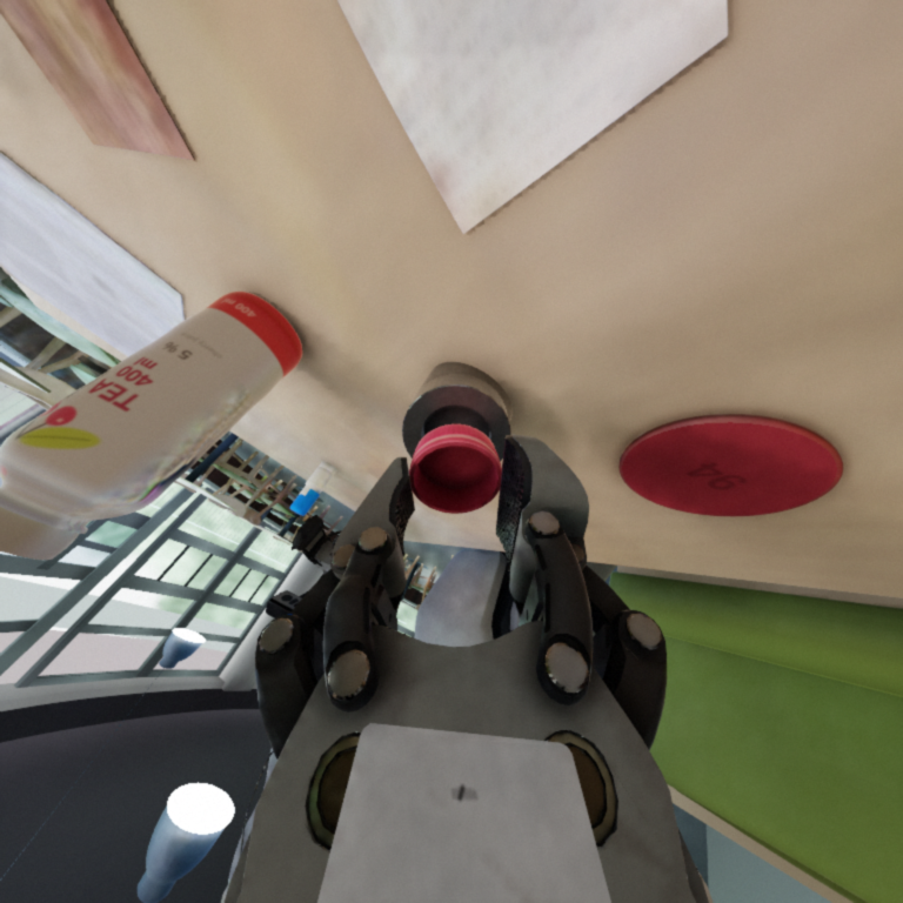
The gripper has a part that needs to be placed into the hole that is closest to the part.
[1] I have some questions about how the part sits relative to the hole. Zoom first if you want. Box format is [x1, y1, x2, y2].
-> [370, 360, 560, 550]
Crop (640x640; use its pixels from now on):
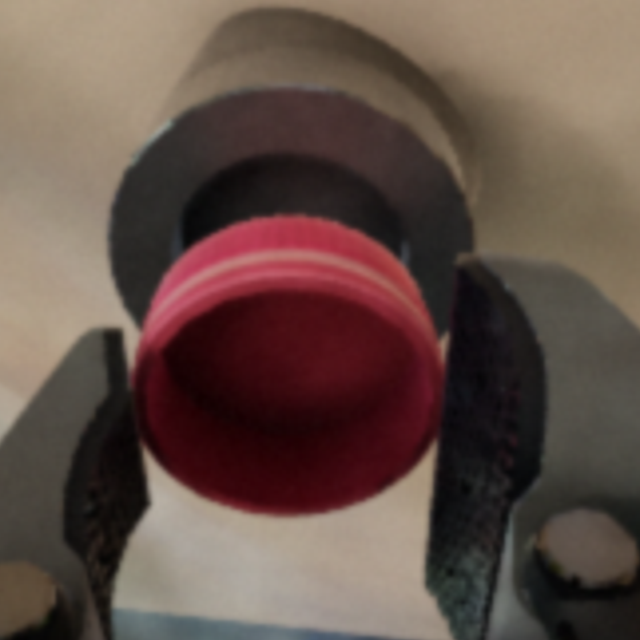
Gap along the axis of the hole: 34.5 mm
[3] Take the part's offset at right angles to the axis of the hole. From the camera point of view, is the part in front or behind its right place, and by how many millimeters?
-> In front, 7.9 mm
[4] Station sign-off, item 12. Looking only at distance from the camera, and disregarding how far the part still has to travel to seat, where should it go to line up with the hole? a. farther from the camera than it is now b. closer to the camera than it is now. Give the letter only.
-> a
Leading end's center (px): (287, 329)
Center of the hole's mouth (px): (289, 261)
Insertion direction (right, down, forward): [0.06, -0.52, 0.85]
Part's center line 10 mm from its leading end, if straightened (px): (283, 368)
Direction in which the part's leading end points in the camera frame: [0.00, -0.56, 0.83]
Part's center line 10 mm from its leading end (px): (288, 371)
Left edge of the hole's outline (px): (172, 249)
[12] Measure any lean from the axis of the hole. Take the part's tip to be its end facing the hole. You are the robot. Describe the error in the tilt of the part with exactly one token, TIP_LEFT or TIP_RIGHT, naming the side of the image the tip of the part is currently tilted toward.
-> TIP_LEFT
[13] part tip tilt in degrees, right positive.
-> -4
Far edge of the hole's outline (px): (279, 357)
